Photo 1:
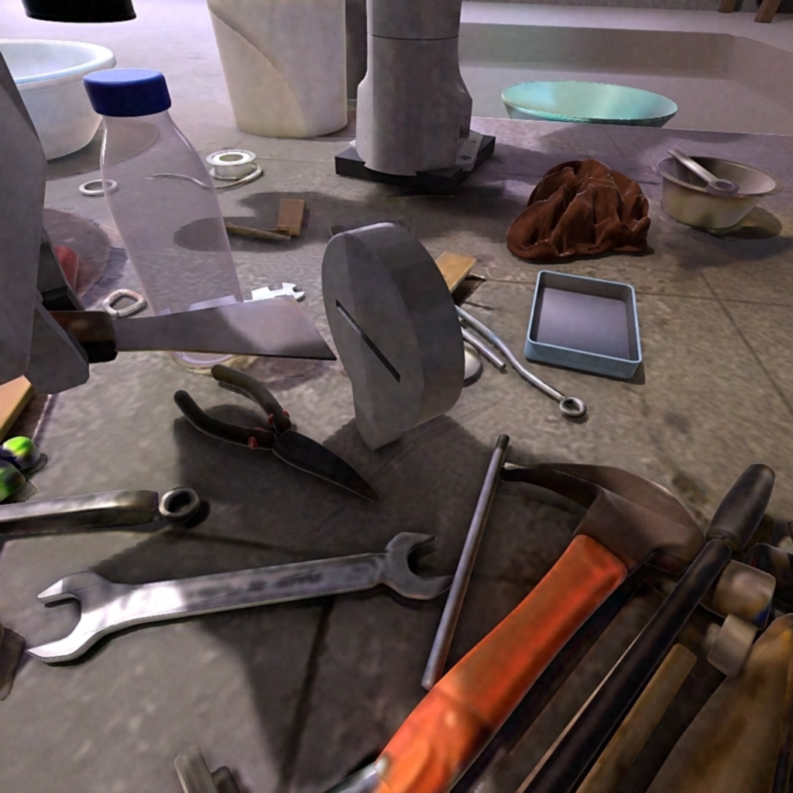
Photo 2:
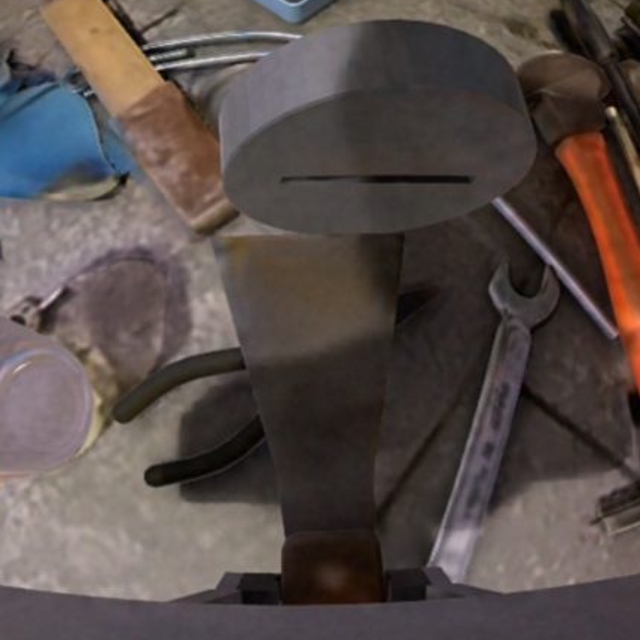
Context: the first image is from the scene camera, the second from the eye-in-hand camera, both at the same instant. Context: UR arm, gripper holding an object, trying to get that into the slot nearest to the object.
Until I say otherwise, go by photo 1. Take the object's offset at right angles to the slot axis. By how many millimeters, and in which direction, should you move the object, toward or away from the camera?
21 mm toward the camera

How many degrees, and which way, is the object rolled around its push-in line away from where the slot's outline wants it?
3° counterclockwise.

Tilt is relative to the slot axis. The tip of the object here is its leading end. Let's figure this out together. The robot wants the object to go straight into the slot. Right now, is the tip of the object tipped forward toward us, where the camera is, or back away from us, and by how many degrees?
Back away from us, 8 degrees.

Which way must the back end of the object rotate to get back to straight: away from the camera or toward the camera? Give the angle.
Away from the camera, 8°
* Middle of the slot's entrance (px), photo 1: (365, 338)
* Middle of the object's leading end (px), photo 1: (313, 325)
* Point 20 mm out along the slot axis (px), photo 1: (330, 350)
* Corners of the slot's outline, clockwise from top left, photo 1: (335, 298), (400, 375), (399, 383), (336, 306)
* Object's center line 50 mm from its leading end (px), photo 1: (217, 330)
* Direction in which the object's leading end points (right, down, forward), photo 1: [0.83, -0.13, 0.55]
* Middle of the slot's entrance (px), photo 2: (382, 179)
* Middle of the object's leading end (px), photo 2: (308, 234)
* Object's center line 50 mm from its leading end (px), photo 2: (320, 379)
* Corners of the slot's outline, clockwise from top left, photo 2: (281, 177), (477, 176), (471, 183), (280, 185)
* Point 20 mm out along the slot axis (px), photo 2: (390, 234)
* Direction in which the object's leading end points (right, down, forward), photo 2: [-0.04, -0.91, 0.42]
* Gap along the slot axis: 0.018 m
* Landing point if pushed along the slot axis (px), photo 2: (303, 185)
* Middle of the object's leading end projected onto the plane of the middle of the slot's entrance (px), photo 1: (342, 315)
